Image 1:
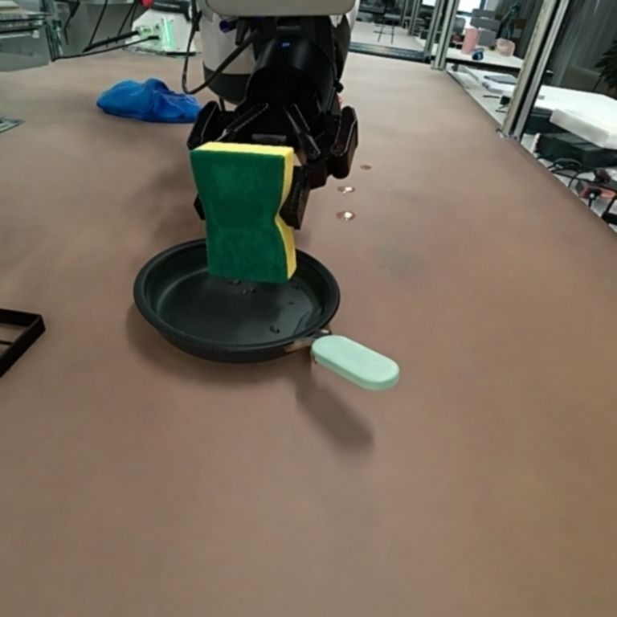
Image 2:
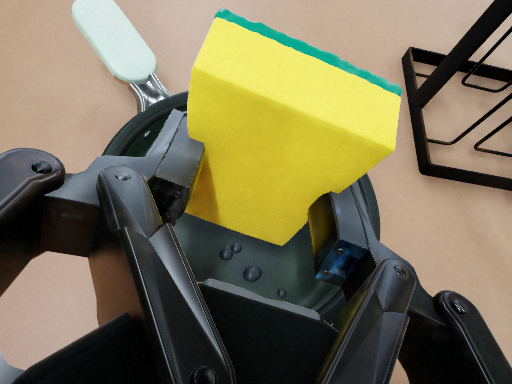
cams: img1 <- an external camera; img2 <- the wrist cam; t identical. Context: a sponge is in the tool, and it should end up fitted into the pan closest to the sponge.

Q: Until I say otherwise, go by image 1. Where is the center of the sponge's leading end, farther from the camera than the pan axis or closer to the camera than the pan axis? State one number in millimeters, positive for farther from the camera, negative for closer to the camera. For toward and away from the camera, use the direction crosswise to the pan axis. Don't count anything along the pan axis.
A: 10

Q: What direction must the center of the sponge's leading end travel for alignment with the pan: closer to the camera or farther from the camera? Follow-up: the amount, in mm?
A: Closer, 10 mm

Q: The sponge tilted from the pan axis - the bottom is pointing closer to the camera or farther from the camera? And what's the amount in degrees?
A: Closer, 3 degrees

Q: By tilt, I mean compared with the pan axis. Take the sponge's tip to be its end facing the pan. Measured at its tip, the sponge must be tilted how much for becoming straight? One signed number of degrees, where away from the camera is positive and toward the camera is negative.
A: +3°

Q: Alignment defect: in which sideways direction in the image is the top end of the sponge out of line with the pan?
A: Left

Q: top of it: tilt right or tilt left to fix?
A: right
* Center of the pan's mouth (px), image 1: (241, 282)
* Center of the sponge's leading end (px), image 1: (248, 273)
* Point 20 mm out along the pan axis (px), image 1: (241, 261)
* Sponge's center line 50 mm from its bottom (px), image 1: (243, 217)
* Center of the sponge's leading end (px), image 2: (236, 207)
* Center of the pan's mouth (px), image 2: (243, 194)
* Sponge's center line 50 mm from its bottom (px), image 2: (266, 162)
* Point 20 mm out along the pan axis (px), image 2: (249, 177)
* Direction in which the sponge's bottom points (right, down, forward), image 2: [-0.30, 0.42, 0.85]
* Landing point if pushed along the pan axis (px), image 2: (235, 209)
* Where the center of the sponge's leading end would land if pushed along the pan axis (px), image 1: (247, 276)
